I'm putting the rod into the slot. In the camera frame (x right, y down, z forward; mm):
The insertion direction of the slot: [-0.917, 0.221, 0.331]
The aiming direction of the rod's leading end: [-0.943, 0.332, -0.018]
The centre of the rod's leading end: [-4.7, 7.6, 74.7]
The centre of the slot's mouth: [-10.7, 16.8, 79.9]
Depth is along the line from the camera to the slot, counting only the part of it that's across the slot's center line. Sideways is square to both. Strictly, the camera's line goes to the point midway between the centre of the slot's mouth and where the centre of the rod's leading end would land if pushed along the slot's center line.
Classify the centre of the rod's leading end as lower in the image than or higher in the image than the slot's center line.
Higher
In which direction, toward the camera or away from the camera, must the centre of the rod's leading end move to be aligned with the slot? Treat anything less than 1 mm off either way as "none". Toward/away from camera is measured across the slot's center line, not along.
Away
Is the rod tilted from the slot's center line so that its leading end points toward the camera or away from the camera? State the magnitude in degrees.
Toward, 19°
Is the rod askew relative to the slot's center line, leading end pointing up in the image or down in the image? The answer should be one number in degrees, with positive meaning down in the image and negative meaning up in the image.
9
